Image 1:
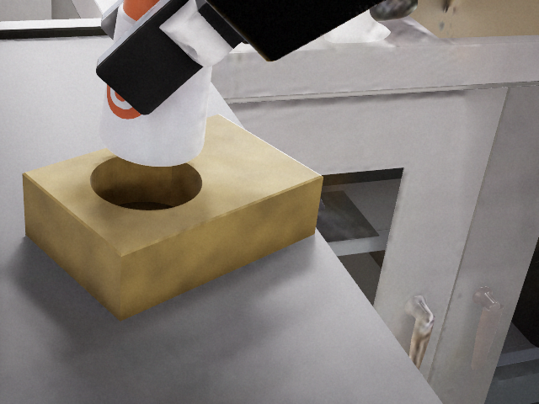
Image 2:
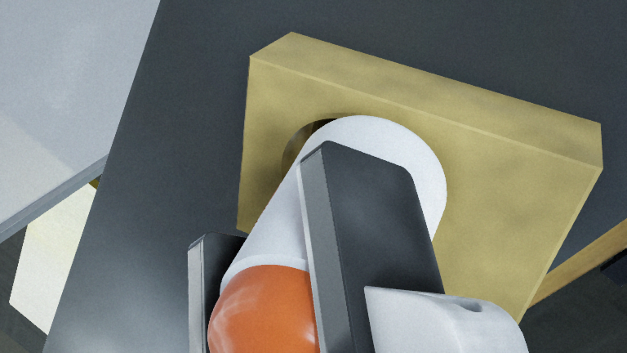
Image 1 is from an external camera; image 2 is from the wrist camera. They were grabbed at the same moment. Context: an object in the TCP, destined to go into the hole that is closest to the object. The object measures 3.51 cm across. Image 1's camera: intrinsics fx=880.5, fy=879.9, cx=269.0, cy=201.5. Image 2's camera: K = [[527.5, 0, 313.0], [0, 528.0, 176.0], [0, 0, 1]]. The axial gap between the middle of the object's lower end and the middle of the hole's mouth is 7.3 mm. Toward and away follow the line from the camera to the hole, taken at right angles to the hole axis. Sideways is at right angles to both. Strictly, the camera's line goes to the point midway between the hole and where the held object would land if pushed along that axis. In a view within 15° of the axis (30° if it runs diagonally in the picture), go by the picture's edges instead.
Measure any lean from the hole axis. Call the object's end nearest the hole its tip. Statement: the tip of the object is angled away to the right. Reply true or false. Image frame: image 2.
false
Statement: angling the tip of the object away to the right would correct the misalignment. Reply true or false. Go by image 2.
true
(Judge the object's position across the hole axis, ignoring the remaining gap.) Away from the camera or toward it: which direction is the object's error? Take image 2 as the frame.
Toward the camera.
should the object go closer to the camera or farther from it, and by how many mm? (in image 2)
farther from the camera, 11 mm
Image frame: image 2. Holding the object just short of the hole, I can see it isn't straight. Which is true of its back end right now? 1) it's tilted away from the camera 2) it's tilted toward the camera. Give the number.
1
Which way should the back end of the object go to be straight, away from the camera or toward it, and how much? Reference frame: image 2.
Toward the camera, 2 degrees.
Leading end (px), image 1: (150, 142)
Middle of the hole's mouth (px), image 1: (146, 180)
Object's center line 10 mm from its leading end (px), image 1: (154, 116)
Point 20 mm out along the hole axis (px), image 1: (148, 126)
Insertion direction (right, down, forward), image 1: [-0.10, 0.85, 0.52]
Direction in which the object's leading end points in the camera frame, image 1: [-0.19, 0.83, 0.52]
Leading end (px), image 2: (372, 178)
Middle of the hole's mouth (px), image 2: (344, 184)
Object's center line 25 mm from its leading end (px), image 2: (338, 247)
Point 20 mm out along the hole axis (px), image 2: (313, 226)
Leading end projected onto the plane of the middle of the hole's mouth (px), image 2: (381, 164)
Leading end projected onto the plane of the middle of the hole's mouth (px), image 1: (150, 161)
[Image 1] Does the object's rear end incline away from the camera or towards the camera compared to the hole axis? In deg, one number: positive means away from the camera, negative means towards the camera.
-1
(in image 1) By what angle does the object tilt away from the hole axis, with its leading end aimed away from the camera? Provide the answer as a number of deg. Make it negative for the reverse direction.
1
